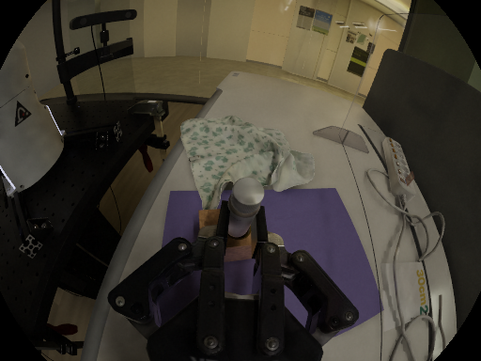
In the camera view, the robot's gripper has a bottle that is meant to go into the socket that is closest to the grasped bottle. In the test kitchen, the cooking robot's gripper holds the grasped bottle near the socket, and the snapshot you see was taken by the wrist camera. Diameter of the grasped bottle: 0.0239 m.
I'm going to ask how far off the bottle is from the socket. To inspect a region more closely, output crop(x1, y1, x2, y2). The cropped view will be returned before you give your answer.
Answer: crop(200, 150, 320, 270)
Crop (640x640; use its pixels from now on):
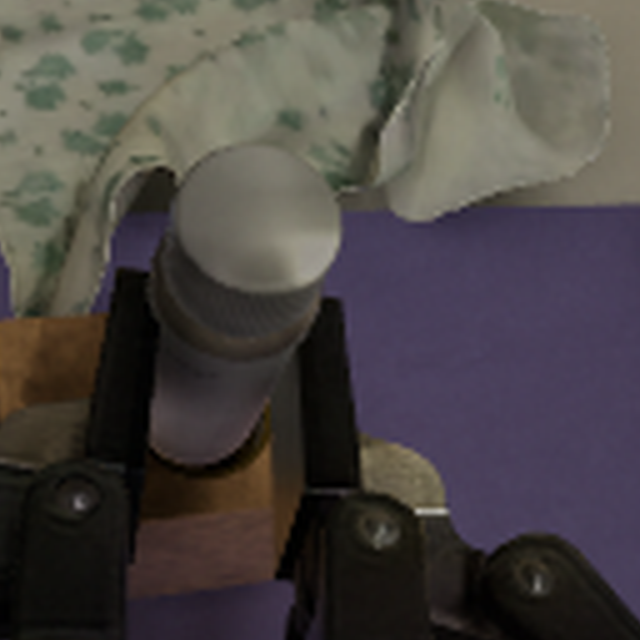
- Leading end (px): (192, 407)
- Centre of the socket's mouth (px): (202, 415)
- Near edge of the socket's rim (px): (189, 470)
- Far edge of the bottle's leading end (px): (206, 353)
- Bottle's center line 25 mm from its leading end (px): (208, 363)
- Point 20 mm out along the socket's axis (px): (214, 368)
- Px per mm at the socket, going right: 4.7
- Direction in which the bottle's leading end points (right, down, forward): [-0.12, 0.52, 0.84]
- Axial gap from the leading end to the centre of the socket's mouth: 18.5 mm
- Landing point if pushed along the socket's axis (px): (183, 448)
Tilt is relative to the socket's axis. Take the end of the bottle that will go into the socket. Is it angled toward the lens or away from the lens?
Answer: Away from the lens
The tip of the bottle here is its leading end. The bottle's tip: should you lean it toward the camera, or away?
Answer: toward
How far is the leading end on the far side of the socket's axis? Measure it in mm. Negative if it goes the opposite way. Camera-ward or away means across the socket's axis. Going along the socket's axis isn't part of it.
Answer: -8.8
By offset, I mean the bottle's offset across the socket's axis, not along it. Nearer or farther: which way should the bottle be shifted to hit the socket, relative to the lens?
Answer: Farther
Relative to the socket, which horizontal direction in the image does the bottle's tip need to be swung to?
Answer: Right
